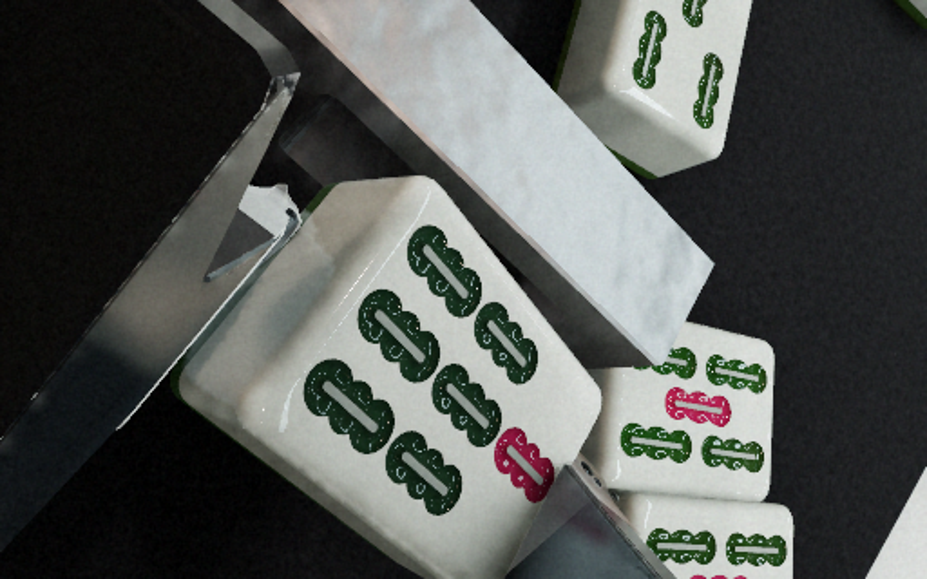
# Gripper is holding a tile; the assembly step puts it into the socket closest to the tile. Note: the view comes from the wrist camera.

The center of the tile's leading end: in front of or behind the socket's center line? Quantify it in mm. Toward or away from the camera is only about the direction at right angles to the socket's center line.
7.3 mm in front

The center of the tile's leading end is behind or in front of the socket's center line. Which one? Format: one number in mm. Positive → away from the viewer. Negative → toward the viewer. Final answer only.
-7.3

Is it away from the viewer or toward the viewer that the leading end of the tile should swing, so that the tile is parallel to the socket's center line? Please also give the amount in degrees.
1 deg away

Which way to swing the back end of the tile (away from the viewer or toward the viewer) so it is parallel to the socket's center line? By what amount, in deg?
1 deg toward

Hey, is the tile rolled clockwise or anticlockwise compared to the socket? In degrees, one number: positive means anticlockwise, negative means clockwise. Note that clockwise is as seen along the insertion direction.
-16
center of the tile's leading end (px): x=476, y=289
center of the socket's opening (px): x=419, y=229
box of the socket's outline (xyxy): [274, 87, 572, 332]
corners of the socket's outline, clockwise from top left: x=326, y=87, x=572, y=320, x=487, y=332, x=274, y=143
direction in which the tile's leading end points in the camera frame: [0.52, -0.76, 0.39]
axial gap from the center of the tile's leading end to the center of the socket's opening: 5.9 mm
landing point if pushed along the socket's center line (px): x=498, y=257
